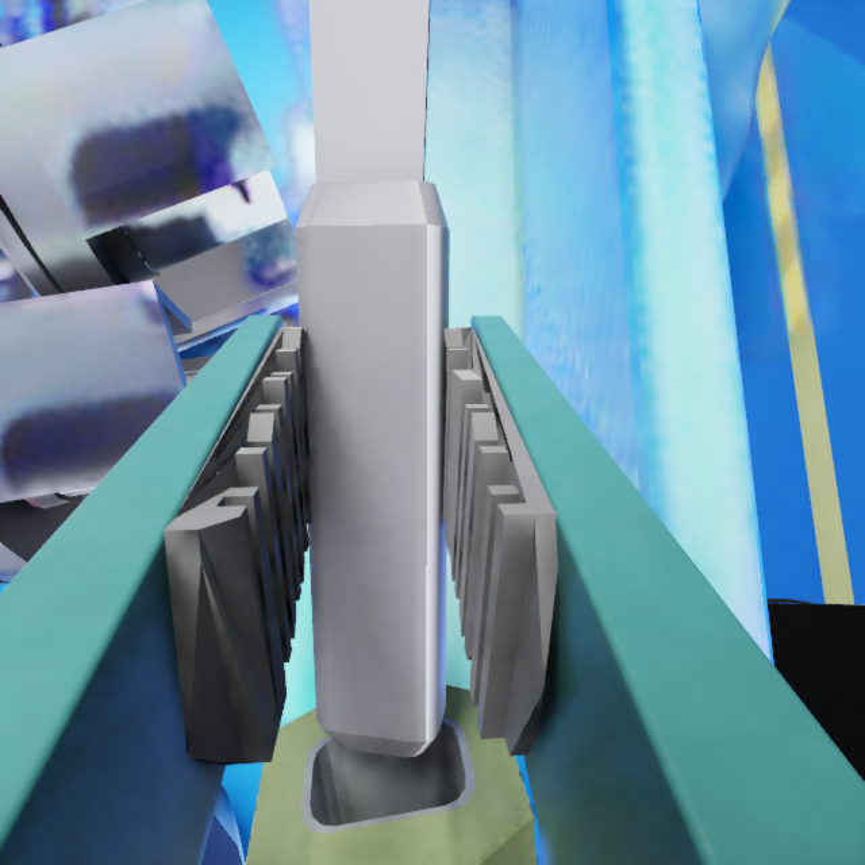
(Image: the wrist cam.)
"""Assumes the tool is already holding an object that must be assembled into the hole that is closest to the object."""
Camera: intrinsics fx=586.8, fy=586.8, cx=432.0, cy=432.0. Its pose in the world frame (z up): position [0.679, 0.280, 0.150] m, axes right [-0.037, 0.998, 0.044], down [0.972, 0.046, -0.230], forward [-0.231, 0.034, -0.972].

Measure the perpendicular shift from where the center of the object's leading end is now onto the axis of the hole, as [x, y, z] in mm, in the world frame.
[2.0, 0.6, 3.4]
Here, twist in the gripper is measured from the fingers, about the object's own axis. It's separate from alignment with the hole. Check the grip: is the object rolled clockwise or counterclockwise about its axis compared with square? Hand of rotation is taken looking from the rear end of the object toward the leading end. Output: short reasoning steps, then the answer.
Across its leading end, its midline runs from (332, 726) to (434, 740)
Square in the fingers, that would run from (330, 735) to (434, 730)
So it's rolled about 14° clockwise
Final answer: clockwise
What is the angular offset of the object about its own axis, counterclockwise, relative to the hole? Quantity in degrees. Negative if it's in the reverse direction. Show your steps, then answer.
Across its leading end, its midline runs from (332, 726) to (434, 740)
Matched to the hole, that would run from (329, 737) to (434, 728)
So it's rolled about 17° clockwise
Final answer: -17
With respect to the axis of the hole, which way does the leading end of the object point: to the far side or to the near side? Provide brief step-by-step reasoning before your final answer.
If it were straight, the object would be seen about 46° from end-on
It's seen about 50° from end-on
Its rear end leans 50 - 46 = 4° to the far side, so its leading end points to the near side
Final answer: near side
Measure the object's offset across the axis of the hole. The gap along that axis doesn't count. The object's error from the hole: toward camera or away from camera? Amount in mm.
Away from camera, 4.0 mm.
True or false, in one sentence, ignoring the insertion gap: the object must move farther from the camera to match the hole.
False, it must not move farther from the camera.
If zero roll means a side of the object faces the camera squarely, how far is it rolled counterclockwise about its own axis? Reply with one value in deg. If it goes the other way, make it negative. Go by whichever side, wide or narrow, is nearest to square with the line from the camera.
-16
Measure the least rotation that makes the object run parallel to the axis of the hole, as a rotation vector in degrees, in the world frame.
[2, 5, 5]
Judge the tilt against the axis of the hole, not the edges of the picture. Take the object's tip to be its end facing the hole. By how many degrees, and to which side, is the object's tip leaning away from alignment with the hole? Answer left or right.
6 degrees, left
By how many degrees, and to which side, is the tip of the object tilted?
6° to the left
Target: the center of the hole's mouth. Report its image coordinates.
(387, 769)
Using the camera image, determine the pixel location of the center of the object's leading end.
(382, 733)
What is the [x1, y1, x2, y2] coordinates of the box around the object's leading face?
[329, 708, 435, 760]
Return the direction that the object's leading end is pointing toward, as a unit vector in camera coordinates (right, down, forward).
[0.00, 0.97, 0.23]
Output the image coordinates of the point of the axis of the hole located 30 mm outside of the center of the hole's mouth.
(360, 588)
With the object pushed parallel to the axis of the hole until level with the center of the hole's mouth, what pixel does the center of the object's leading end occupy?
(384, 747)
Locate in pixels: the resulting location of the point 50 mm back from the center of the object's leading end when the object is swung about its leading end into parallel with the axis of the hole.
(334, 410)
